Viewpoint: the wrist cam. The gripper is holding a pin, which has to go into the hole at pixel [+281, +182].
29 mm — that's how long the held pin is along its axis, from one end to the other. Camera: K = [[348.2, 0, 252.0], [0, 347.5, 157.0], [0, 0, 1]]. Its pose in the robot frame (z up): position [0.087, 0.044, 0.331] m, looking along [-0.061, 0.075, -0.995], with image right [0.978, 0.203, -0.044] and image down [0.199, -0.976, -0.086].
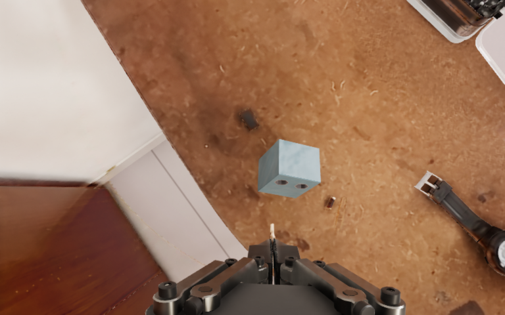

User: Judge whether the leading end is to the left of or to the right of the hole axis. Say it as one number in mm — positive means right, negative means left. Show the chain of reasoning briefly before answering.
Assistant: Leading end at (272, 224), hole at (281, 182)
Gap along the axis ≈ 30.0 mm
Pushed straight in, it lands at (273, 183)
Its miss has a component of 8.4 px left
Scale that way ≈ 1.39 px/mm
Offset = 8.4 / 1.39 = 6.0 mm
=> -6.0
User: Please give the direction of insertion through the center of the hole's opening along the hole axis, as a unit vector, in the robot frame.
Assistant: [-0.16, 0.92, -0.36]
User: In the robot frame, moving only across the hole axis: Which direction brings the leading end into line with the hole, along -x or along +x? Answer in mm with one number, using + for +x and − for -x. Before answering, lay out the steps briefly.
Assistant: Move right ≈ 6.0 mm, along [0.98, 0.19, 0.03]
Move to the far side ≈ -2.0 mm, along [0.09, -0.35, -0.93]
x: 6.0 × 0.98 + -2.0 × 0.09 = 5.7 mm
=> 5.7
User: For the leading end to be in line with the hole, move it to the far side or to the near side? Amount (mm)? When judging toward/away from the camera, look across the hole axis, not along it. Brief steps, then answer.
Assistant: Leading end at (272, 224), hole at (281, 182)
Gap along the axis ≈ 30.0 mm
Pushed straight in, it lands at (273, 183)
Its miss has a component of 1.1 px to the far side
Scale that way ≈ 0.52 px/mm
Offset = 1.1 / 0.52 = 2.1 mm
=> 2.1 mm to the near side
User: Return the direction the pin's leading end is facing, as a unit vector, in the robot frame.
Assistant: [-0.18, 0.92, -0.34]
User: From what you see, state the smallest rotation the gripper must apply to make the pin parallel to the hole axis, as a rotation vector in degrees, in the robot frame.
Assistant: [-1, -1, -1]
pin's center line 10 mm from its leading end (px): (272, 238)
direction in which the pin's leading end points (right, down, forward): [0.03, -0.91, 0.42]
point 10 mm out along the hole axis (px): (281, 195)
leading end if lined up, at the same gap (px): (281, 223)
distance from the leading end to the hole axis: 6.3 mm
